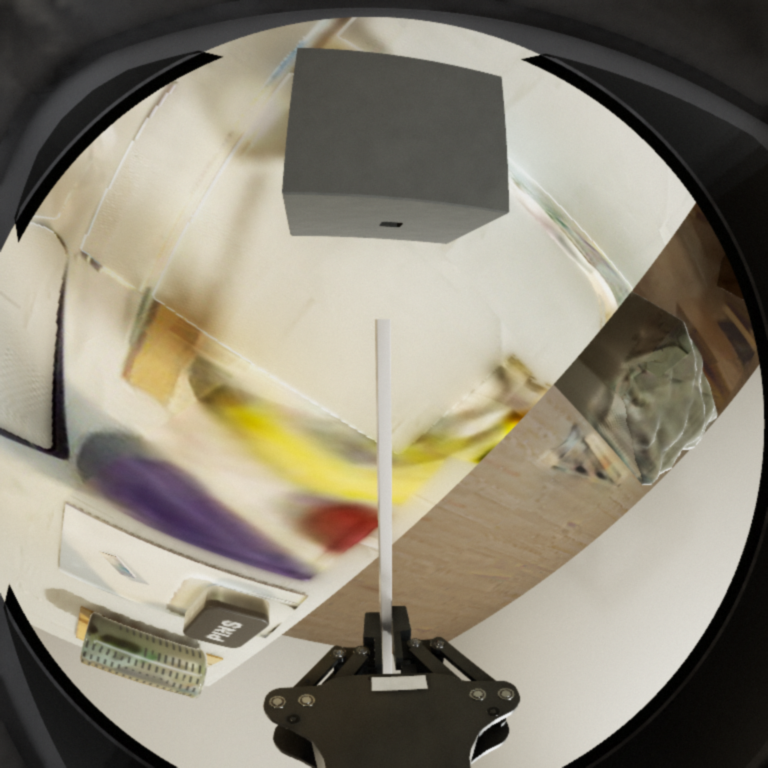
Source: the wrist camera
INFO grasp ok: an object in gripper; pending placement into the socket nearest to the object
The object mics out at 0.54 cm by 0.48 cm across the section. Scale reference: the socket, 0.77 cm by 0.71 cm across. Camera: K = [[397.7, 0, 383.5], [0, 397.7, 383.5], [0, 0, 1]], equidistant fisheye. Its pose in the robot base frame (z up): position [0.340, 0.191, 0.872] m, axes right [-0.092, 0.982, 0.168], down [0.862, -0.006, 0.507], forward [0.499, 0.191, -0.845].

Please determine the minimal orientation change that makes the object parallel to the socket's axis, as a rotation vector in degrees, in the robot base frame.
[1, 0, -2]
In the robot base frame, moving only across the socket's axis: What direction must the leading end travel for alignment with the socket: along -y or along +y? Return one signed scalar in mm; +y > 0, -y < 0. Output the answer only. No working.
0.7
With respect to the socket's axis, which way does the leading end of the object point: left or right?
left
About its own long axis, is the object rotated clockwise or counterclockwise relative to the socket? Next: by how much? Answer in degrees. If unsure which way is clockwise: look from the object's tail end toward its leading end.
Hard to tell from this view: somewhere between 15° clockwise and 17° counterclockwise. I'd look again from closer, or from another side.
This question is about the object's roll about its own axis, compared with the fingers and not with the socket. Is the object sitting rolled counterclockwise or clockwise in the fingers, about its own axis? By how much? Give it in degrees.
Can't tell exactly from this view: probably between 29° clockwise and 4° counterclockwise. A closer look or another angle would help.
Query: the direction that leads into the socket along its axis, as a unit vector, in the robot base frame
[-0.93, 0.00, -0.37]
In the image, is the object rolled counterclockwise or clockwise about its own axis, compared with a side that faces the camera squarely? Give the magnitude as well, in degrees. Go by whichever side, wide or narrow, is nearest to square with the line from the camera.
Unclear from this view: probably between 19° clockwise and 14° counterclockwise. I'd look again from closer, or from another side.
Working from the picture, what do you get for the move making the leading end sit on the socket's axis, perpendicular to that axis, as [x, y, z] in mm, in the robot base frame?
[-2.8, 0.7, 7.1]
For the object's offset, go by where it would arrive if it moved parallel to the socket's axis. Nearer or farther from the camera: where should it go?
nearer
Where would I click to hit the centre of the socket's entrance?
(391, 224)
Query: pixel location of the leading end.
(382, 319)
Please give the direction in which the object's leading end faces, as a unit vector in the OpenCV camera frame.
[-0.01, -0.99, -0.16]
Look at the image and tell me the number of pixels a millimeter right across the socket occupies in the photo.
2.8
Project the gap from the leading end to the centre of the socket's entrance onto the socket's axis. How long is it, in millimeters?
34.3 mm
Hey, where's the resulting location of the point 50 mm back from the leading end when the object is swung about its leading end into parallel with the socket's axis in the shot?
(379, 448)
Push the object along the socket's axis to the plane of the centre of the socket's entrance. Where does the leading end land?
(384, 229)
